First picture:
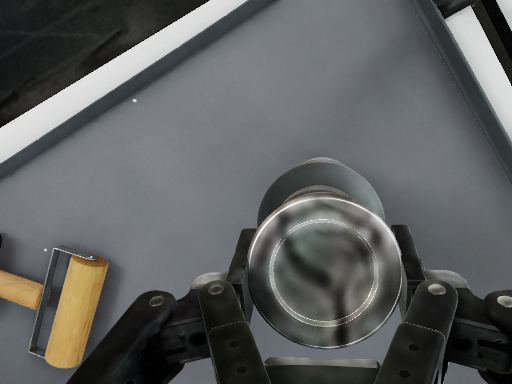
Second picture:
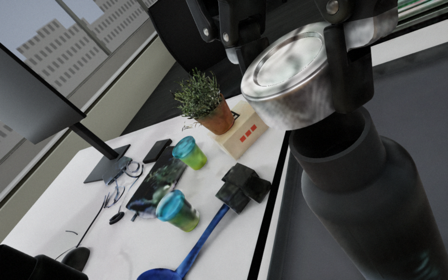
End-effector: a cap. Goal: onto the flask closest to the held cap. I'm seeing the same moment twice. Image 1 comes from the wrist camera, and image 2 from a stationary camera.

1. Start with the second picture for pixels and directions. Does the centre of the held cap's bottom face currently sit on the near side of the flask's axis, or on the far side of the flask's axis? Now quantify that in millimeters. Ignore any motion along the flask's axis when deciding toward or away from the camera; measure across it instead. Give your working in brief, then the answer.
Leading end at (305, 91), flask at (326, 129)
Gap along the axis ≈ 28.1 mm
Pushed straight on, it lands at (325, 126)
Its miss has a component of 3.6 px to the far side
Scale that way ≈ 1.09 px/mm
Offset = 3.6 / 1.09 = 3.3 mm
=> Far side, 3.3 mm
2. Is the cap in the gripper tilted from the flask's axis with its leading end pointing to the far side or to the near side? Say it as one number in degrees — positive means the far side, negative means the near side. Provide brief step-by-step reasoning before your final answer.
If it were straight, the cap would be seen about 58° from end-on
It's seen about 56° from end-on
Its back end leans 58 - 56 = 2° to the near side, so its leading end points to the far side
=> 2
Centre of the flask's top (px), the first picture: (318, 241)
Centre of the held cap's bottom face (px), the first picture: (323, 260)
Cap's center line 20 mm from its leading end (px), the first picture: (322, 271)
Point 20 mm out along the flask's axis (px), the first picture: (318, 250)
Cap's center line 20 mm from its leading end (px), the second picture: (288, 63)
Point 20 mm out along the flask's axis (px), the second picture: (312, 105)
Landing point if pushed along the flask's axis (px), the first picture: (323, 246)
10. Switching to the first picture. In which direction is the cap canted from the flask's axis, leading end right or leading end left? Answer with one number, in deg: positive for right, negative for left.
0
